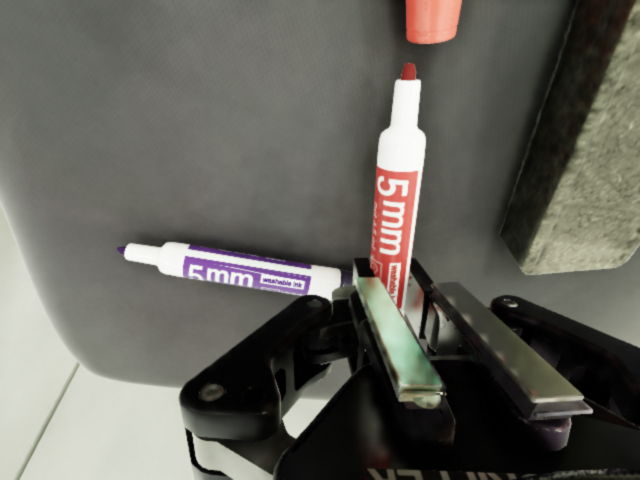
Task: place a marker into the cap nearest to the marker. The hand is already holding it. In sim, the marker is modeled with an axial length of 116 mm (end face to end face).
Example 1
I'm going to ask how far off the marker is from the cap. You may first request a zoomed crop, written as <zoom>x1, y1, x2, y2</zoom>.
<zoom>310, 0, 490, 180</zoom>
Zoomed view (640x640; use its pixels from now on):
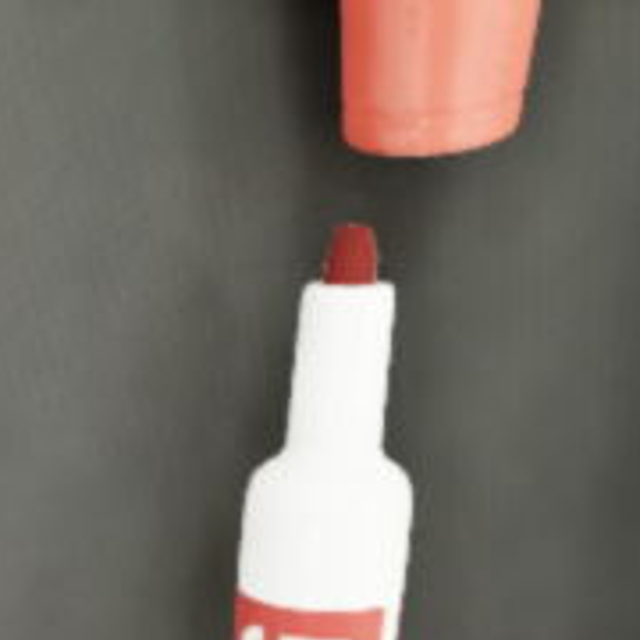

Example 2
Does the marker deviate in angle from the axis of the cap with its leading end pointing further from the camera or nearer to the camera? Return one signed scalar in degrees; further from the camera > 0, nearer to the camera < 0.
14

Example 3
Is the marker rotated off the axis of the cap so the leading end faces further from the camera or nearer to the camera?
further

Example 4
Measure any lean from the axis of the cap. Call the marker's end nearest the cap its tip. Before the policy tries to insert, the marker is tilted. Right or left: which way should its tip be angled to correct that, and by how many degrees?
Left, 3 degrees

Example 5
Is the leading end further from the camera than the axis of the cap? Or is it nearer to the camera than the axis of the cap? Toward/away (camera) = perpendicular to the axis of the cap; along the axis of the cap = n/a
nearer
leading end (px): (354, 225)
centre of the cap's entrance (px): (428, 133)
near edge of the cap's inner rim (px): (429, 153)
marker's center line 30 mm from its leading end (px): (324, 540)
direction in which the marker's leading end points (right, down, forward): [-0.01, -0.88, -0.48]
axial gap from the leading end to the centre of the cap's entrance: 6.3 mm
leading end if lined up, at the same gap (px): (423, 207)
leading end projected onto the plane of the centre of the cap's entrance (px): (358, 151)
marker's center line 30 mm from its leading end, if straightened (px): (341, 515)
